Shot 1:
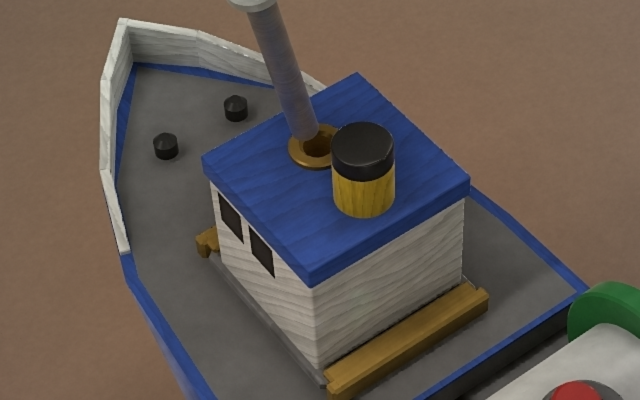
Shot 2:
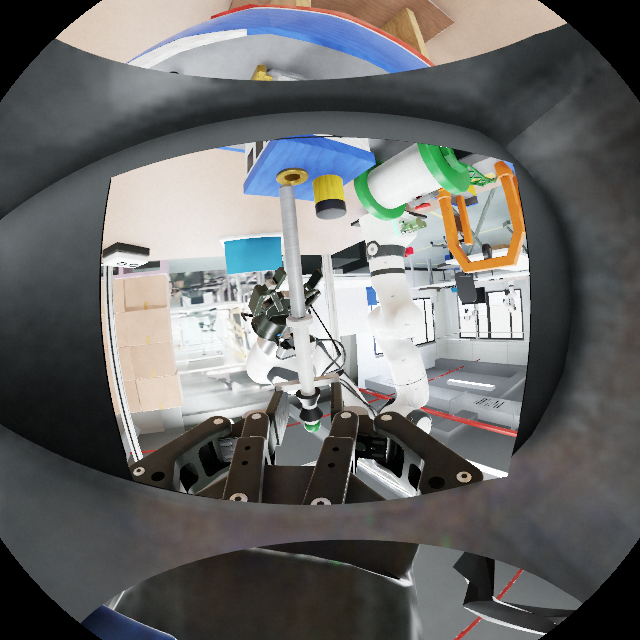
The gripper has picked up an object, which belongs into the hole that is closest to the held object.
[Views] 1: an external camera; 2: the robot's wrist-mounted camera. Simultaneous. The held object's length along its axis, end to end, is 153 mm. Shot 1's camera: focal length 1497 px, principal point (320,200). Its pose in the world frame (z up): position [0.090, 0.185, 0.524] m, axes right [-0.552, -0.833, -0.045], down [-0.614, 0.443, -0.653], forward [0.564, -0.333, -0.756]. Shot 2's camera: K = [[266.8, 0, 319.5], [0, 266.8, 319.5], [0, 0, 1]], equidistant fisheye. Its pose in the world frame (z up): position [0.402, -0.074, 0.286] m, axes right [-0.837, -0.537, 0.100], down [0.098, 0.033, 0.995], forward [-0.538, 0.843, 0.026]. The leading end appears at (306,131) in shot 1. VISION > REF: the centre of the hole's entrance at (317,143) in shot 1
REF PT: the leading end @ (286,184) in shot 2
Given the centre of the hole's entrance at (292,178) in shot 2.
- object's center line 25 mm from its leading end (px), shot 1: (289,86)
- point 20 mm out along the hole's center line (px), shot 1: (314,94)
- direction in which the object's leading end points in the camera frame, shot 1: [0.16, 0.44, 0.88]
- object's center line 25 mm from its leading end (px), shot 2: (290,230)
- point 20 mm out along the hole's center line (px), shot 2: (295,212)
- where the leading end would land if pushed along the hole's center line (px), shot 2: (285,179)
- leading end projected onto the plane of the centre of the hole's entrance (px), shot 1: (306,140)
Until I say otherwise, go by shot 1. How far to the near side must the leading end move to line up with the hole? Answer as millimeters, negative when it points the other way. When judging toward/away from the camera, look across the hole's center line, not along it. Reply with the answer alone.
1.8
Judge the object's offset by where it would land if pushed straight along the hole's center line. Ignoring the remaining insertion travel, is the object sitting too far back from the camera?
Yes.
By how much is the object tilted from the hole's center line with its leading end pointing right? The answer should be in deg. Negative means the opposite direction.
7.7
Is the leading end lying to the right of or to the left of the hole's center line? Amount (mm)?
3.0 mm left
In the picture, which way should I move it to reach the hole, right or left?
right
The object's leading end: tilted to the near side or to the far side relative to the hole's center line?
far side
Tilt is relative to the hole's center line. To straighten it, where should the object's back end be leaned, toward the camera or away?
It should be leaned away from the camera.
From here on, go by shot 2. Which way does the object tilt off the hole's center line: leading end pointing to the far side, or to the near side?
near side
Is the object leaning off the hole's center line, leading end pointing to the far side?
no
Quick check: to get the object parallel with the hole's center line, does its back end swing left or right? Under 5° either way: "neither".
neither
